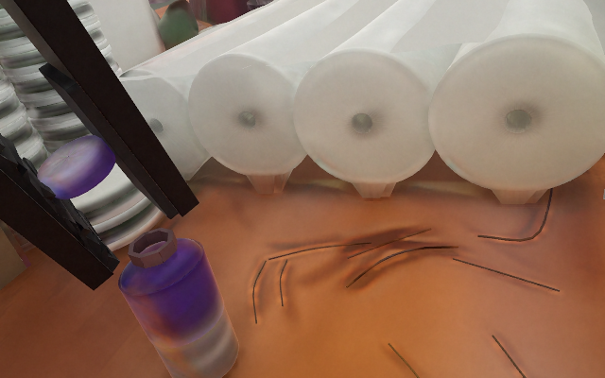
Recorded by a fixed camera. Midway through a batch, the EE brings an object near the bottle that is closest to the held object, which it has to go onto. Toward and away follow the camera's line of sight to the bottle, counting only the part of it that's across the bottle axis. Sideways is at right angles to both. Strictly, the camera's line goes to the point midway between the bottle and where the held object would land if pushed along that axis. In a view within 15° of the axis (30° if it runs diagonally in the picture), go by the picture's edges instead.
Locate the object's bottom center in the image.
[86, 176]

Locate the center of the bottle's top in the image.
[150, 242]

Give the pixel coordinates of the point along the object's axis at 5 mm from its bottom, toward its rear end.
[73, 162]

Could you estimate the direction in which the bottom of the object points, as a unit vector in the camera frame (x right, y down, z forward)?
[0.30, 0.67, 0.68]

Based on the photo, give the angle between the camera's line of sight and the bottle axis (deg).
59.9°

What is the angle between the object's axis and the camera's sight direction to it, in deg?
62.4°

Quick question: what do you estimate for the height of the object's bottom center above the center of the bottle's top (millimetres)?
24 mm

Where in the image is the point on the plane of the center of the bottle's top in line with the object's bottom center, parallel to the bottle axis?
[123, 247]

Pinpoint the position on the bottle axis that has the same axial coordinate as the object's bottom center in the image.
[116, 170]

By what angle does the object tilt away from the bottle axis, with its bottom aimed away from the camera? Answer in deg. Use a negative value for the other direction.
8.8

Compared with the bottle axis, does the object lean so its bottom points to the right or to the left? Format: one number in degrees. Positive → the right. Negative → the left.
12.5

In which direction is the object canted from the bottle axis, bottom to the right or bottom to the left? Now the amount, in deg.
Right, 12.5°
